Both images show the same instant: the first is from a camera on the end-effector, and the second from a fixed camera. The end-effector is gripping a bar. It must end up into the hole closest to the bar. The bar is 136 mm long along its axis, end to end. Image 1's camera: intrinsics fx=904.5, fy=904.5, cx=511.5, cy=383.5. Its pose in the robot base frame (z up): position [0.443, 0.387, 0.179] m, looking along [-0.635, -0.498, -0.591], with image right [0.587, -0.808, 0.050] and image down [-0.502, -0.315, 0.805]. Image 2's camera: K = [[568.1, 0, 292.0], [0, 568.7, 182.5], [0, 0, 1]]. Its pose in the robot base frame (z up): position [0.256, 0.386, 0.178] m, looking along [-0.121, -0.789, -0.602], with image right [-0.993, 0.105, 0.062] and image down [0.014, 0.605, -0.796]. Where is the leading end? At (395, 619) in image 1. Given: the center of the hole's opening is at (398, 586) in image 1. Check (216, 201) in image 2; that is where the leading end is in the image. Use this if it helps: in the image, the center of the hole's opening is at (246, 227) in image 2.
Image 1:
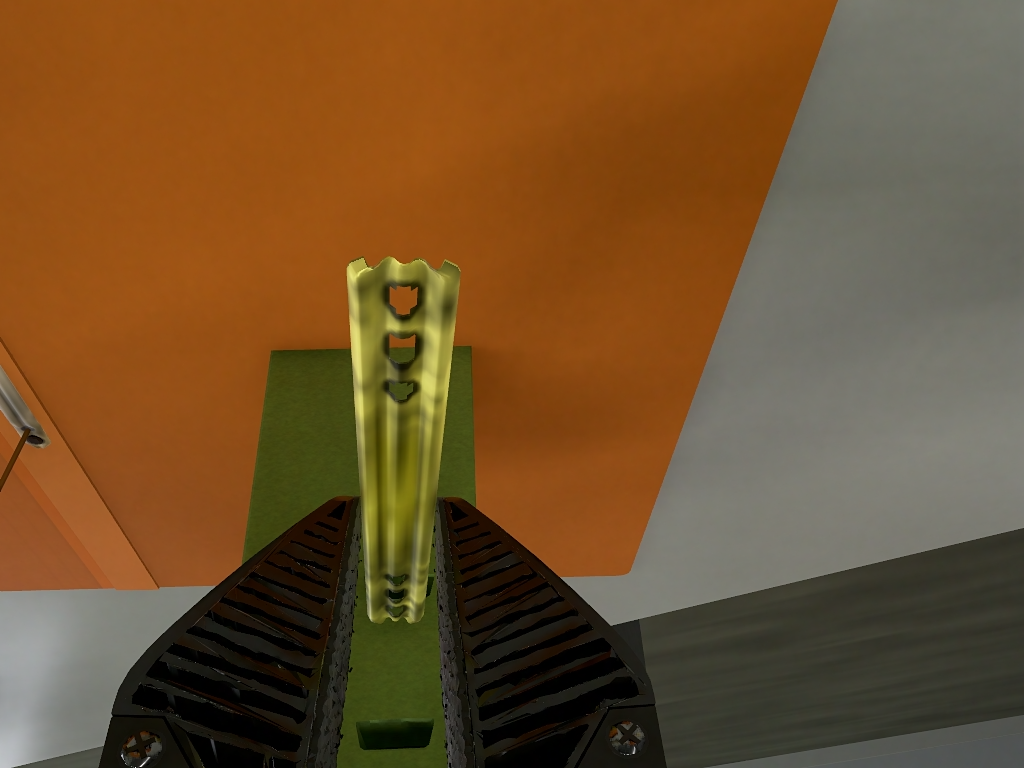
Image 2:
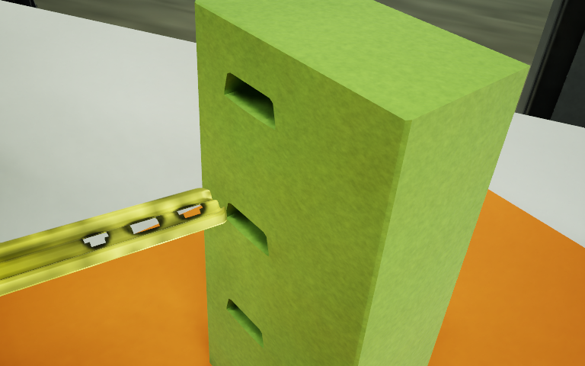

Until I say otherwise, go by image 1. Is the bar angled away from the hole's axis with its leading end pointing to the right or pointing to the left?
Left

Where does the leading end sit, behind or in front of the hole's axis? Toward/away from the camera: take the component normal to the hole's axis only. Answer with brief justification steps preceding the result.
Image 1: leading end at (395, 619), hole at (398, 586)
Image 2: leading end at (216, 201), hole at (246, 227)
Let g be the gap along the axis, d the offset away from image 1's camera, and s the offset to the right in image 1
s ≈ -2.4 mm
In image 1 it looks -7.7 mm out along the axis: 0.41 g + 0.91 d + 0.01 s = -7.7
In image 2 it looks 3.5 mm out along the axis: 0.89 g + 0.27 d + 0.37 s = 3.5
Solving: g = 8.7 mm, d = -12.3 mm
Answer: In front

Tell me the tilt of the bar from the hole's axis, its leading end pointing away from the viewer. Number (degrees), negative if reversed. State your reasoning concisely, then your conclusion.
If it were straight, the bar would be seen about 22° from end-on
It's seen about 17° from end-on
Its back end leans 22 - 17 = 5° toward the viewer, so its leading end points away from the viewer
Answer: 5

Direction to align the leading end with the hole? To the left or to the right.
Right
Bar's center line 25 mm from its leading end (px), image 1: (396, 585)
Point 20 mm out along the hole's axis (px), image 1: (392, 552)
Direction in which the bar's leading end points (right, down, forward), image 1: [-0.12, 0.53, 0.84]
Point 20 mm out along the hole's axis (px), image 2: (178, 261)
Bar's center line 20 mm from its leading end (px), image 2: (135, 226)
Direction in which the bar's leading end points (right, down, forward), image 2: [0.80, -0.25, 0.54]
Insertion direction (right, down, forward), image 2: [0.76, -0.36, 0.55]
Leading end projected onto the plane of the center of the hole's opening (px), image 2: (246, 188)
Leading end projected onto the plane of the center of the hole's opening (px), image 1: (398, 633)

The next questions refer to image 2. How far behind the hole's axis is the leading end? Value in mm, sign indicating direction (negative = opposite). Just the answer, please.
-9.0

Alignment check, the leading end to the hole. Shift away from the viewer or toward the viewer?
Away

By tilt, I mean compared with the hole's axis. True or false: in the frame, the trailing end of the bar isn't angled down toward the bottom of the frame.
True

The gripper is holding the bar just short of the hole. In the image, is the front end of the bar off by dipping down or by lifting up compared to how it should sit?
down
